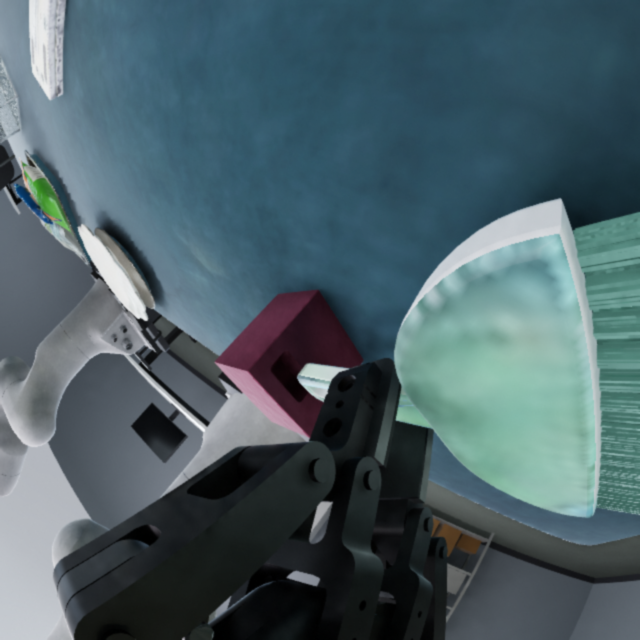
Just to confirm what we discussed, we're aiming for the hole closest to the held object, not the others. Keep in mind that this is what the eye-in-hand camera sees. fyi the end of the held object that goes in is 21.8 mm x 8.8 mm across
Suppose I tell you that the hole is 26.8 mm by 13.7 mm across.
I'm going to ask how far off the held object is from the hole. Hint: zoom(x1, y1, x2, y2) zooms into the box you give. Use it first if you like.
zoom(220, 240, 490, 510)
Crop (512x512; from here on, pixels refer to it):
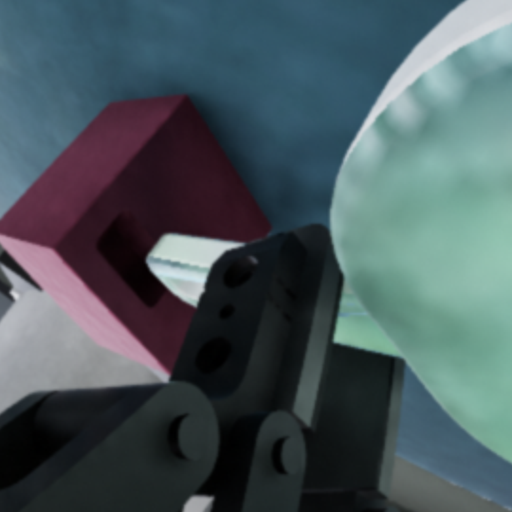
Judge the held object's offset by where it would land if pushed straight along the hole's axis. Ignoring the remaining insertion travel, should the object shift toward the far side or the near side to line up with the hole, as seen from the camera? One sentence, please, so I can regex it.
It should shift toward the near side.
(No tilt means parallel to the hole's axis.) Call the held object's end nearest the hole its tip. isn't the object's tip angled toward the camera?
no
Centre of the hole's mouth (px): (138, 260)
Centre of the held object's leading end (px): (169, 269)
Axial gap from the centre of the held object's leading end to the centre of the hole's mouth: 5 mm
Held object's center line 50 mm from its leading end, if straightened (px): (326, 301)
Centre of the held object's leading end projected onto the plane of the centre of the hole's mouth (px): (156, 266)
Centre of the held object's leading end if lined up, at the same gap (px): (150, 262)
